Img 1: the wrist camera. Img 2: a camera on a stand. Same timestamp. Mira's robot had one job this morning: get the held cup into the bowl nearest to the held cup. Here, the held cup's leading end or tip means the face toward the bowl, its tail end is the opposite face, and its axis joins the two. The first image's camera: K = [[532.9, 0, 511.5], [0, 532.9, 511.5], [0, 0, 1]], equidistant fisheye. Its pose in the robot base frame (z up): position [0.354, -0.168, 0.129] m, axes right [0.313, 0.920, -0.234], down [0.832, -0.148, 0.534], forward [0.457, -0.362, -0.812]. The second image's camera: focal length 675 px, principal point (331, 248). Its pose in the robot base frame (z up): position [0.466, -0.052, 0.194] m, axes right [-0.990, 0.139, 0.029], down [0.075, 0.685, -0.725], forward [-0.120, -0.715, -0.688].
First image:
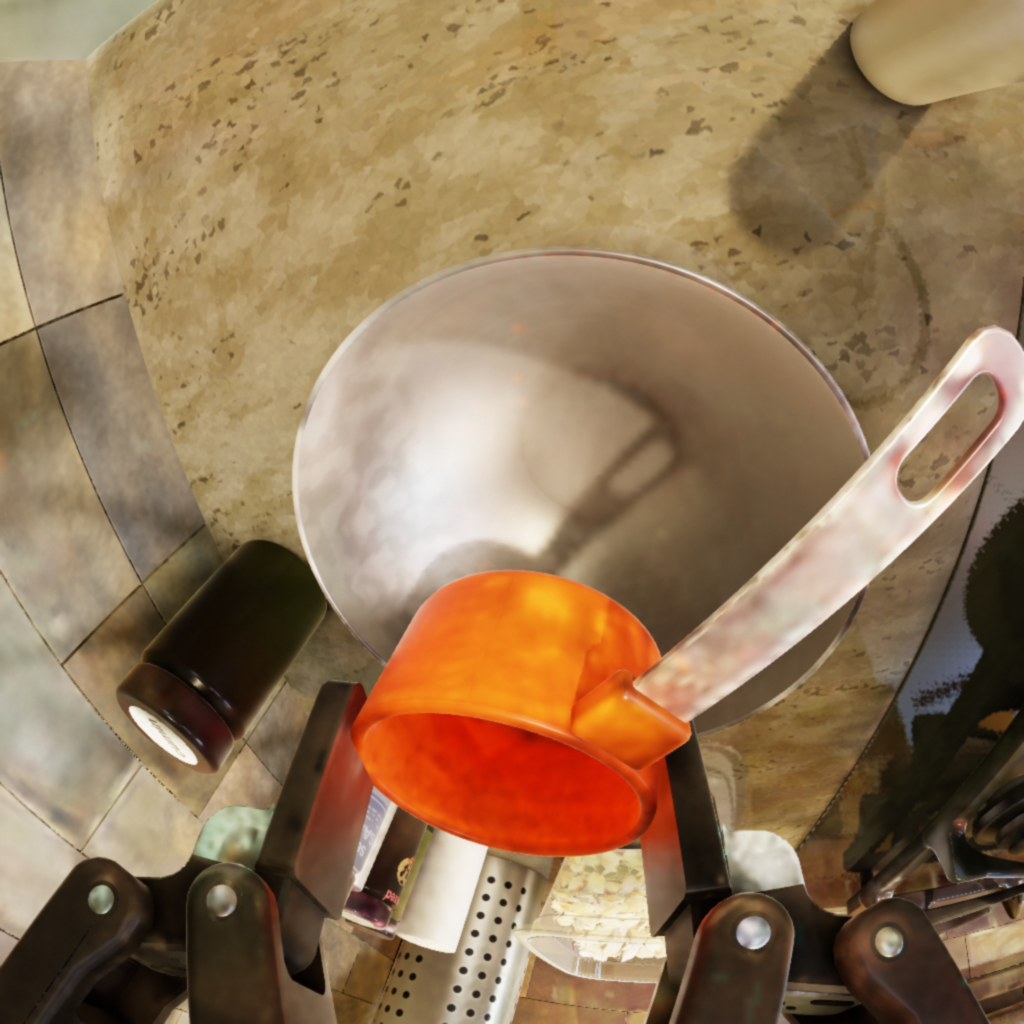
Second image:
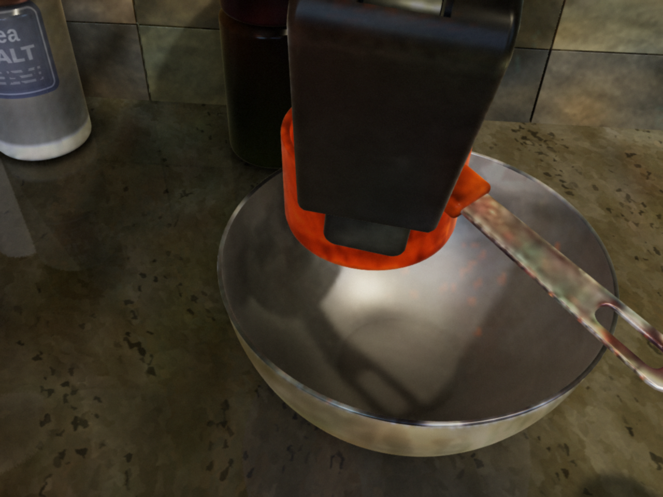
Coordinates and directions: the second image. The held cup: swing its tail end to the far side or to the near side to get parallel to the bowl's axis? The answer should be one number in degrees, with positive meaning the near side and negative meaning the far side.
1
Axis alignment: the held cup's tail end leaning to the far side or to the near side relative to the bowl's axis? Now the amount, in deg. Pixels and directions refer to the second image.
1° to the far side
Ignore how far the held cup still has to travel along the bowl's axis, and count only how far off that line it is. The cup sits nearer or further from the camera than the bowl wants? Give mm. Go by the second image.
Further, 4.3 mm.
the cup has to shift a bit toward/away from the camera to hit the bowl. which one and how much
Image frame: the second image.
toward, 4.3 mm
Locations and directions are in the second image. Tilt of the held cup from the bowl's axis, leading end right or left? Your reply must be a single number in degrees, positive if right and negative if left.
1
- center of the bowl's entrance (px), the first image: (566, 579)
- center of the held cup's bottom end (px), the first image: (536, 660)
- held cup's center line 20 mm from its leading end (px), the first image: (512, 741)
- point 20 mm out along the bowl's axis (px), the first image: (547, 654)
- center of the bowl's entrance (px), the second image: (415, 252)
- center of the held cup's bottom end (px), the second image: (369, 216)
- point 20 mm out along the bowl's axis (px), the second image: (423, 203)
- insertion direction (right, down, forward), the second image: [-0.03, 0.72, 0.69]
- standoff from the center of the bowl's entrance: 8.6 mm
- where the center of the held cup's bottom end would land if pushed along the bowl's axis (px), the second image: (367, 237)
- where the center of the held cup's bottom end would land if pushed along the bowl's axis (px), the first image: (544, 631)
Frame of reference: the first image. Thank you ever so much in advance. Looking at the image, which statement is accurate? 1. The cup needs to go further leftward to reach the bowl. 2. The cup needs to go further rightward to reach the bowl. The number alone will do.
2
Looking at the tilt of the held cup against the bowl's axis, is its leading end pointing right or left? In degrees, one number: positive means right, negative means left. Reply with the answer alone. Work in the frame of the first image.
0
